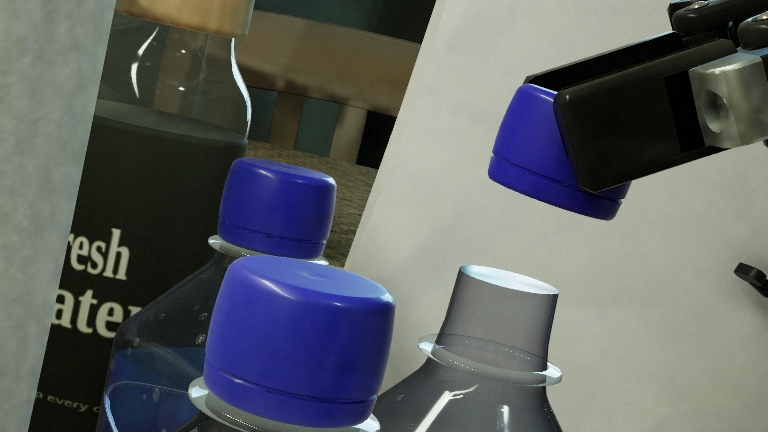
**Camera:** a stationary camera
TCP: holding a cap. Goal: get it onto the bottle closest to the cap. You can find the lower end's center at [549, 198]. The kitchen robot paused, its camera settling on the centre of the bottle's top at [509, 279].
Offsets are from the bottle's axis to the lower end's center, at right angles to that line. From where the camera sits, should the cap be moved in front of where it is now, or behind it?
behind
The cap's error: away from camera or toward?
Toward the camera.
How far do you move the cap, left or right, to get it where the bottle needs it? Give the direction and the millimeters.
4.4 mm left
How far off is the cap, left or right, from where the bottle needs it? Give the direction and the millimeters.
4.4 mm right
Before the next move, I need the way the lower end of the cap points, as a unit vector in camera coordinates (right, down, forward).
[-0.32, 0.94, 0.14]
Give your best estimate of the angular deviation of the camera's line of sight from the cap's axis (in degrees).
84.9 degrees
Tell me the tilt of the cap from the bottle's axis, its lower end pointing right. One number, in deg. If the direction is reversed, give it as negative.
-6.0
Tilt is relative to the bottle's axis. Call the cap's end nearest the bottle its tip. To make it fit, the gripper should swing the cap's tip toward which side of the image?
Right
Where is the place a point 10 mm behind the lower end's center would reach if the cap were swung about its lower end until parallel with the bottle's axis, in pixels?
[560, 153]
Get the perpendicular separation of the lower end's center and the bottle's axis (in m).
0.0082 m
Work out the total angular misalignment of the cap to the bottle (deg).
6.0 degrees
